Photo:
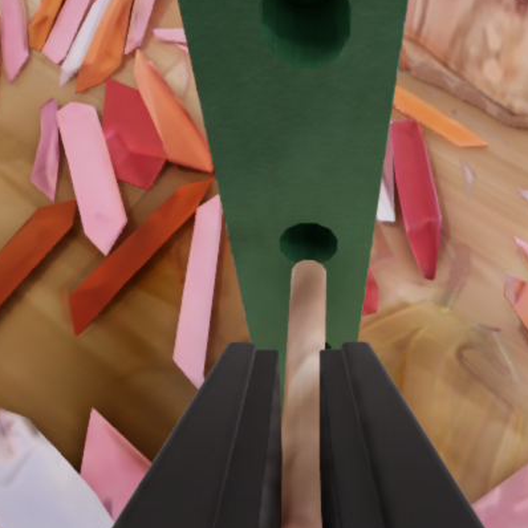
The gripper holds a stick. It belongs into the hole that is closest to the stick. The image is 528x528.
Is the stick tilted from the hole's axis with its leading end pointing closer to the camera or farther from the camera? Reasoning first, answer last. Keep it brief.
If it were straight, the stick would be seen about 50° from end-on
It's seen about 42° from end-on
Its tail end leans 50 - 42 = 8° closer to the camera, so its leading end points farther from the camera
Answer: farther

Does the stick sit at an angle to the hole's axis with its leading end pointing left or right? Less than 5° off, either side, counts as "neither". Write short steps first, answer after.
Leading end at (309, 271)
50 mm back along its center line: (300, 507)
If it were straight, that would be at (307, 521)
The difference has a component of 7.3 px left
At about 6.54 px/mm, that's 7.3 / 6.54 = 1.1 mm
Its tail end leans asin(1.1 / 50) = 1° that way, so its leading end points right
Answer: neither

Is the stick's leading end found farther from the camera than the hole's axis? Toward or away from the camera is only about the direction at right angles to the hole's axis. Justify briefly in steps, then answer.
Leading end at (309, 271), hole at (308, 245)
Gap along the axis ≈ 11.7 mm
Pushed straight in, it lands at (309, 226)
Its miss has a component of 18.8 px closer to the camera
Scale that way ≈ 3.42 px/mm
Offset = 18.8 / 3.42 = 5.5 mm
Answer: no
